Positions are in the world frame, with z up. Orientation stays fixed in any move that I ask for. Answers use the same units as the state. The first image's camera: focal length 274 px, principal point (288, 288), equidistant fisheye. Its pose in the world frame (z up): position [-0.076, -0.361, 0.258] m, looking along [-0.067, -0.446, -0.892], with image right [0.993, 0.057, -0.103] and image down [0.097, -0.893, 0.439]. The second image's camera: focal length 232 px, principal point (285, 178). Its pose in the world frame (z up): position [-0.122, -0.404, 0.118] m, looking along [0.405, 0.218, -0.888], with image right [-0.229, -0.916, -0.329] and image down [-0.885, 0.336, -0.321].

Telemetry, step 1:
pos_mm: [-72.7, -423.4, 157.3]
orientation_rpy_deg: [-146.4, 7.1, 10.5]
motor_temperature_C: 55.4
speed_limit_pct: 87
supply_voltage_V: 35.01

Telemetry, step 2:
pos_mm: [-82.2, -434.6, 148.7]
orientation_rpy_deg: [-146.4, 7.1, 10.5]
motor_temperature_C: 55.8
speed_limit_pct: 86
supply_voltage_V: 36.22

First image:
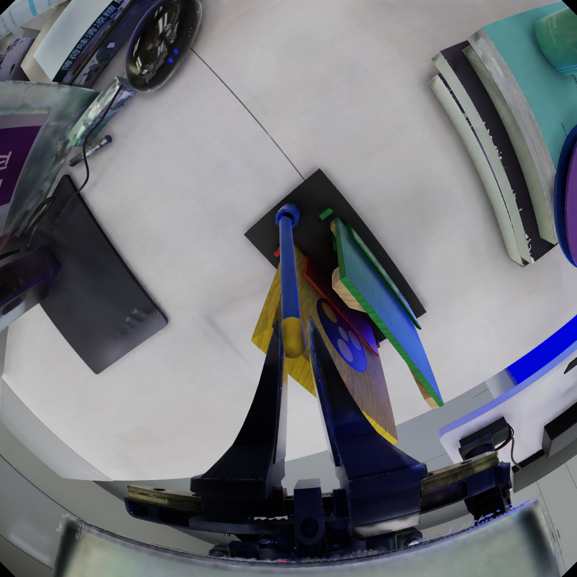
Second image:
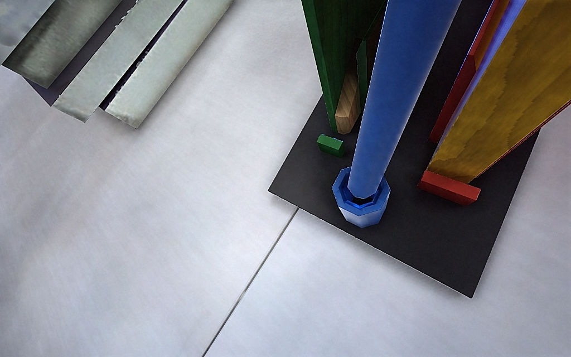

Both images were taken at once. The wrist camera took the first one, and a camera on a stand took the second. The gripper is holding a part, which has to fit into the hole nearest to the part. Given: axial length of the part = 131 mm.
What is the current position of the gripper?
[-82.2, -434.6, 148.7]

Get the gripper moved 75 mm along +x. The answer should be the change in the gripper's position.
[75.0, 0.0, 0.0]

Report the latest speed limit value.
86%

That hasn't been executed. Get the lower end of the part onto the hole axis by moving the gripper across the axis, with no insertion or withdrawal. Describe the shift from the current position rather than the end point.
[0.8, 0.0, 0.0]
